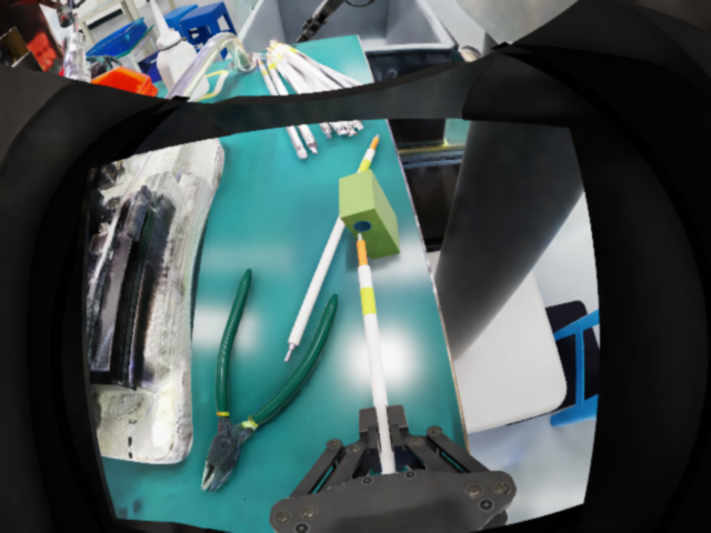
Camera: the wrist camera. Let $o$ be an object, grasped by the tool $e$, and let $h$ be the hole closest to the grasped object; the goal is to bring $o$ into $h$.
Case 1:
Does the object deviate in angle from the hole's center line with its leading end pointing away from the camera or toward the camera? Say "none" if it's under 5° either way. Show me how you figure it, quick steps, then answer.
Leading end at [359, 234]
50 mm back along its center line: [368, 304]
If it were straight, that would be at [362, 304]
The difference has a component of 0.2 px away from the camera
At about 0.66 px/mm, that's 0.2 / 0.66 = 0.3 mm
Its tail end leans asin(0.3 / 50) = 0° that way
Answer: none
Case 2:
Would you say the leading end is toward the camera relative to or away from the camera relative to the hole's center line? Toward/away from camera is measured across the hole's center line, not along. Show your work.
Leading end at [359, 234], hole at [362, 226]
Gap along the axis ≈ 2.5 mm
Pushed straight in, it lands at [359, 231]
Its miss has a component of 4.5 px away from the camera
Scale that way ≈ 0.88 px/mm
Offset = 4.5 / 0.88 = 5.1 mm
Answer: away
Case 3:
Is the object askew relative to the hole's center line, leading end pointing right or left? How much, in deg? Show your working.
Leading end at [359, 234]
50 mm back along its center line: [368, 304]
If it were straight, that would be at [362, 304]
The difference has a component of 5.7 px right
At about 1.71 px/mm, that's 5.7 / 1.71 = 3.3 mm
Its tail end leans asin(3.3 / 50) = 4° that way, so its leading end points left
Answer: left, 4°
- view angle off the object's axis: 56°
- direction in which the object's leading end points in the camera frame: [-0.10, -0.87, 0.48]
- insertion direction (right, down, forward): [-0.03, -0.87, 0.49]
